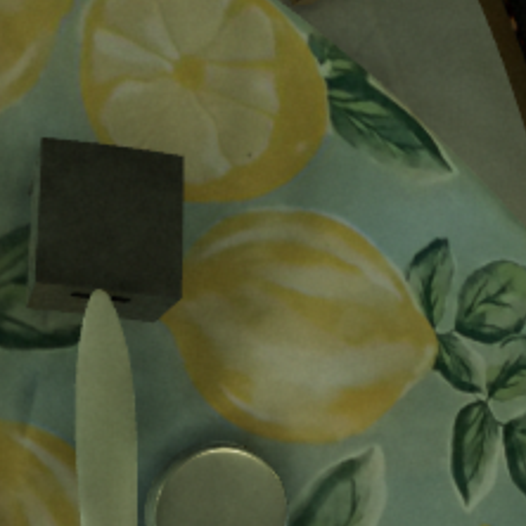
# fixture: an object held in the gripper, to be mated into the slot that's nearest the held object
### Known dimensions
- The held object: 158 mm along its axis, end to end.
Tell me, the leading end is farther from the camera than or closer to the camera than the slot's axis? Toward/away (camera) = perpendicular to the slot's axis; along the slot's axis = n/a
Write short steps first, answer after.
Leading end at [99, 289], slot at [100, 297]
Gap along the axis ≈ 1.1 mm
Pushed straight in, it lands at [99, 284]
Its miss has a component of 12.6 px closer to the camera
Scale that way ≈ 1.28 px/mm
Offset = 12.6 / 1.28 = 9.8 mm
Answer: closer
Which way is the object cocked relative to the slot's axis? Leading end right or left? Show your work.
Leading end at [99, 289]
30 mm back along its center line: [106, 432]
If it were straight, that would be at [91, 432]
The difference has a component of 15.1 px right
At about 4.98 px/mm, that's 15.1 / 4.98 = 3.0 mm
Its tail end leans asin(3.0 / 30) = 6° that way, so its leading end points left
Answer: left
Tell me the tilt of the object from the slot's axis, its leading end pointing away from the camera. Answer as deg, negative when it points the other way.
0
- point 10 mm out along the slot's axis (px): [98, 341]
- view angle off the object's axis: 74°
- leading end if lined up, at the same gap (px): [100, 302]
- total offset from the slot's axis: 9.9 mm
